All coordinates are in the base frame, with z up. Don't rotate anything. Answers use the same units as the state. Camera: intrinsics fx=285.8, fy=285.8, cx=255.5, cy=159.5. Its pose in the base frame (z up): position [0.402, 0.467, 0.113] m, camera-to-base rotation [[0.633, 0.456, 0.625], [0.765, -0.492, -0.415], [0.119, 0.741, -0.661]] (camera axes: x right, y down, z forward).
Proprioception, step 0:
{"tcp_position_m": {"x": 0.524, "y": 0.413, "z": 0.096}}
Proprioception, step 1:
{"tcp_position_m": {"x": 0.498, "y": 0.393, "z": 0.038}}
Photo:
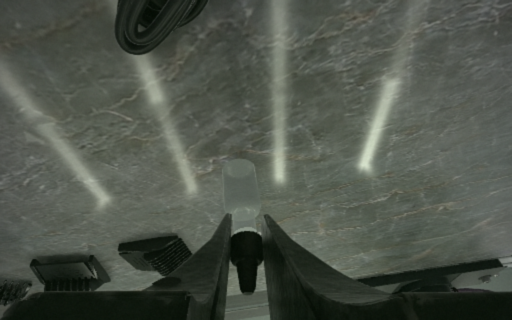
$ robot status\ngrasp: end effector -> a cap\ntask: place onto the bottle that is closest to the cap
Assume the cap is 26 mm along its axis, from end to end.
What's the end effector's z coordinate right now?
0.038
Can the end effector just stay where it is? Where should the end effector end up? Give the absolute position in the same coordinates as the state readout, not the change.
{"x": 0.498, "y": 0.393, "z": 0.038}
